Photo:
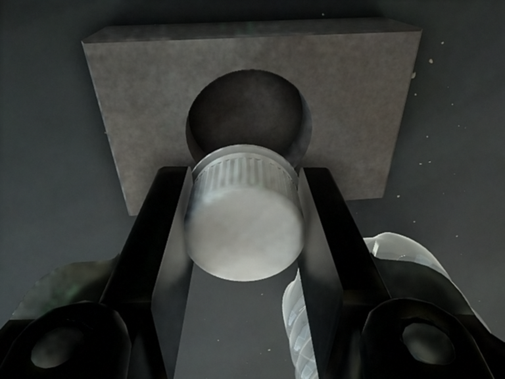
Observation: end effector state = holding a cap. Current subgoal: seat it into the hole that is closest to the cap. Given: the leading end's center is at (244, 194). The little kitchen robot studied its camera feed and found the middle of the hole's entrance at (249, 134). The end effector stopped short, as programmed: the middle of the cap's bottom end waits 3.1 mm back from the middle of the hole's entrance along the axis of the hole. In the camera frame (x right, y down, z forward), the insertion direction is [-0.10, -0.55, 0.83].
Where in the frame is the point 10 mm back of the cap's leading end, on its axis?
(244, 220)
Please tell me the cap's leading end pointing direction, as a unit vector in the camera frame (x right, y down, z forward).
[-0.02, -0.55, 0.83]
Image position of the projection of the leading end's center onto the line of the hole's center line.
(251, 140)
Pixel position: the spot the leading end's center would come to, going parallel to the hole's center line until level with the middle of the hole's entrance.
(243, 187)
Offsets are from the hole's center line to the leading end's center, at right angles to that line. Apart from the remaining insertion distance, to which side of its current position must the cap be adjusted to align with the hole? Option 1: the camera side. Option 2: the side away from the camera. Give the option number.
1
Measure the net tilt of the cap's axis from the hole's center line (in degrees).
4
